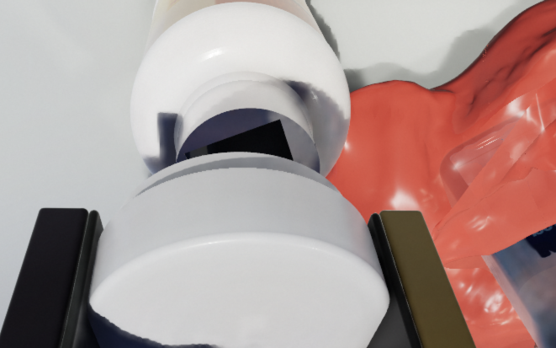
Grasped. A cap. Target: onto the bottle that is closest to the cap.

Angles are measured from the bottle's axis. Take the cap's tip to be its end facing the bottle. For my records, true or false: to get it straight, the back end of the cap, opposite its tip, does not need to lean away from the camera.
True
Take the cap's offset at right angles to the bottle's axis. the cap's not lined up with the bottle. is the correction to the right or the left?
to the right
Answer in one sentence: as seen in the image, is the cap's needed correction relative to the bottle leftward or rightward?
Its needed correction is rightward.
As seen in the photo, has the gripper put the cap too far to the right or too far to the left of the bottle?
It has put it too far to the left.
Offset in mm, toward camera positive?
9 mm
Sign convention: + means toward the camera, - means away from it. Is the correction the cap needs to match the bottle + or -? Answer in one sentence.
The correction is -.
